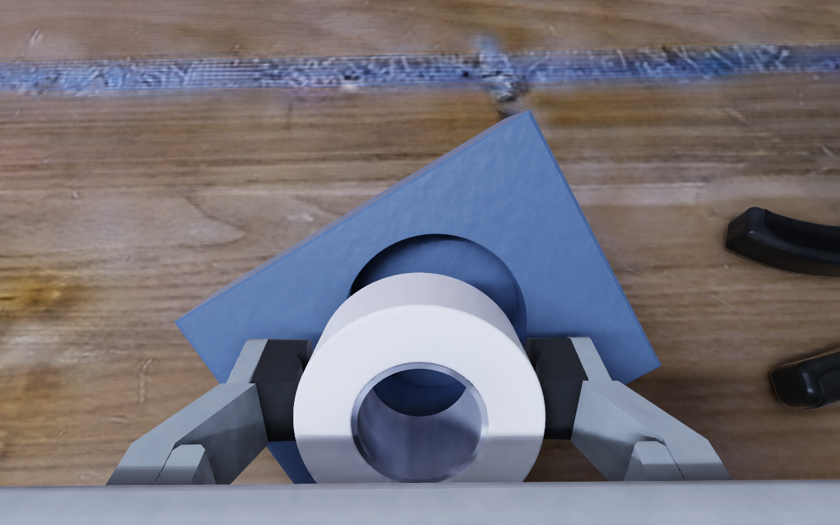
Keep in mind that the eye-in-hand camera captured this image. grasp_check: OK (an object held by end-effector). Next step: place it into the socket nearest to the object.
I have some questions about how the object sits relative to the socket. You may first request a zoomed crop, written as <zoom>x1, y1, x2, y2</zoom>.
<zoom>220, 115, 630, 525</zoom>
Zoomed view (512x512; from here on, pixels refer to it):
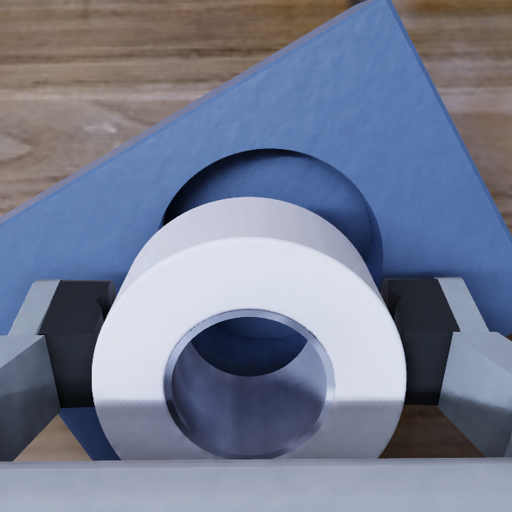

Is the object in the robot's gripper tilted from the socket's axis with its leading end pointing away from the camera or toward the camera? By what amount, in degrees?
toward, 2 degrees

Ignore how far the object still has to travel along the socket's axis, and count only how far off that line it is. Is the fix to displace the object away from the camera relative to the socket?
No

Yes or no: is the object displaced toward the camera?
No
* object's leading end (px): (248, 319)
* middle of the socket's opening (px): (268, 261)
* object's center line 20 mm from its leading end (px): (249, 372)
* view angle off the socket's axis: 20 degrees
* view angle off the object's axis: 27 degrees
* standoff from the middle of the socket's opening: 19.5 mm
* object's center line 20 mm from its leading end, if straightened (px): (250, 369)
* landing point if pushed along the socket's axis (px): (247, 284)
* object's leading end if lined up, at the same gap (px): (272, 294)
